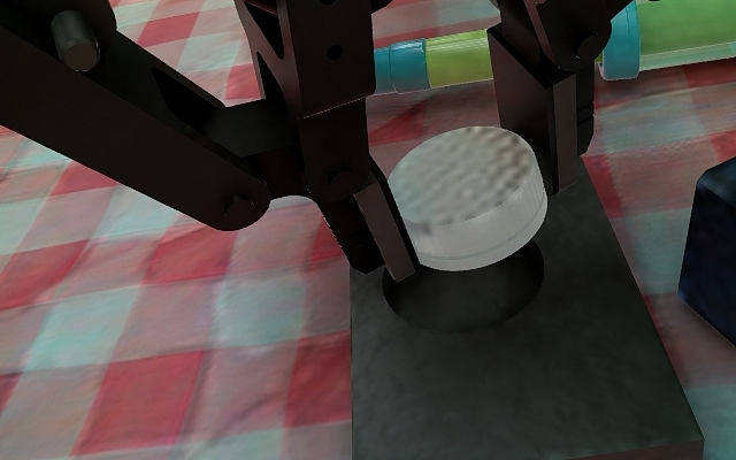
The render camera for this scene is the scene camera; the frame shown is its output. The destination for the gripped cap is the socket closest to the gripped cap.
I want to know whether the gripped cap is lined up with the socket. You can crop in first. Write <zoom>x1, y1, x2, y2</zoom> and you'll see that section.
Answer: <zoom>260, 40, 610, 390</zoom>
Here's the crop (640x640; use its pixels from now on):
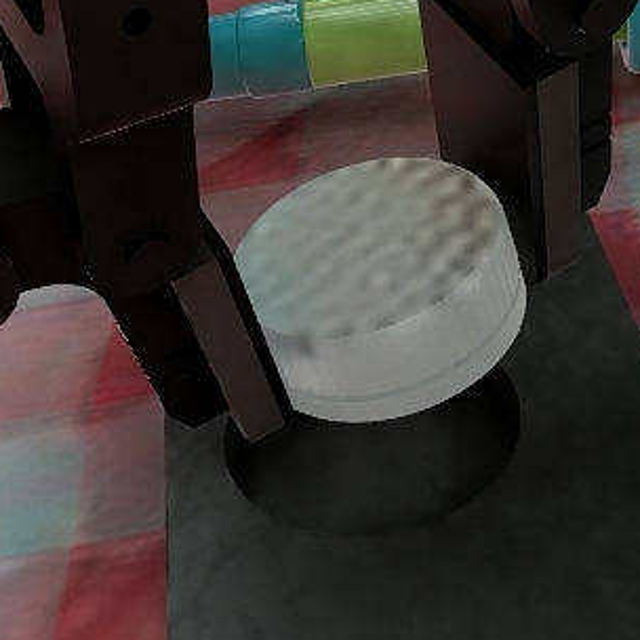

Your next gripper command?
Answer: Swing the gripped cap's rear end 7° to the right, pivoting on its bottom. Shift the gripped cap 5 mm to the left and 3 mm nearer to the camera. Then guide it straight in.

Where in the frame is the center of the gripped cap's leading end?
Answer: (386, 320)

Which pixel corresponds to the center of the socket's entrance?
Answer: (368, 422)

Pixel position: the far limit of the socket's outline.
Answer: (352, 327)

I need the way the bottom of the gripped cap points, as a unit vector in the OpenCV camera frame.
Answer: [0.34, 0.70, 0.63]

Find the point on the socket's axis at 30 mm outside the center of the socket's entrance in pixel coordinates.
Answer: (333, 246)

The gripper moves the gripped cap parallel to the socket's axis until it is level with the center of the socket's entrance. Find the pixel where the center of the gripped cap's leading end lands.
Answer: (401, 401)

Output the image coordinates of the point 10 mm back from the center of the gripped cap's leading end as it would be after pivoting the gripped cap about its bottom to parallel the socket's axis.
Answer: (376, 259)
